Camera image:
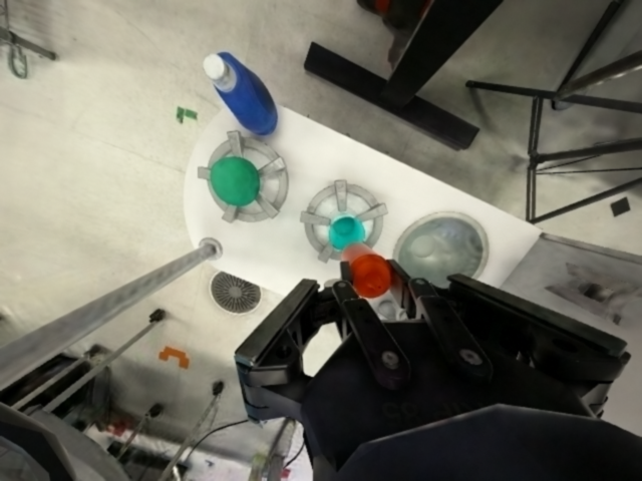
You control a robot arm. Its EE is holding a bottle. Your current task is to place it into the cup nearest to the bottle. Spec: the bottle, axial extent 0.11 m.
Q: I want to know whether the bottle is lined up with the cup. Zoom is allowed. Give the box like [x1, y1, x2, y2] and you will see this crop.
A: [280, 160, 450, 330]
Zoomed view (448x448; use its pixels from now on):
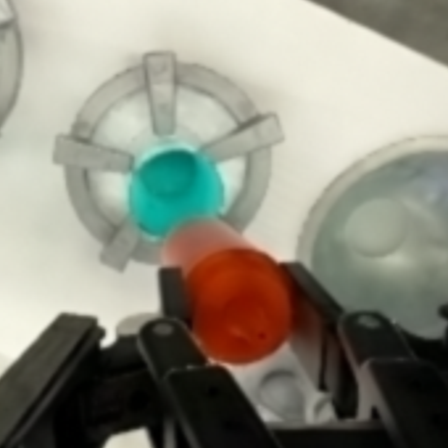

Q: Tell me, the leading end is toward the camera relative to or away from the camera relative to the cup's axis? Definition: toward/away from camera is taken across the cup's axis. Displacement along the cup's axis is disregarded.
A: Away

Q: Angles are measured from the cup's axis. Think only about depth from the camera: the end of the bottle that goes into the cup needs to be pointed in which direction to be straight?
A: Toward the camera

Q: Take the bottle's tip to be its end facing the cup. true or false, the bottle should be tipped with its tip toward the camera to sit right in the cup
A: true

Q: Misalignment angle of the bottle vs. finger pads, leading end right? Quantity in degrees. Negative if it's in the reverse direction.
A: 2.2
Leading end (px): (200, 253)
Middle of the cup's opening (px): (176, 196)
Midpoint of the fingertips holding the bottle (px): (227, 291)
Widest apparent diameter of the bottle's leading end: 78 px
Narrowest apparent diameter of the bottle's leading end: 75 px
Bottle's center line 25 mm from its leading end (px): (206, 268)
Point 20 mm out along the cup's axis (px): (179, 207)
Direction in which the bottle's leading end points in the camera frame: [0.07, -0.17, 0.98]
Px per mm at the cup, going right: 2.0
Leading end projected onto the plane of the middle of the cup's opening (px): (192, 229)
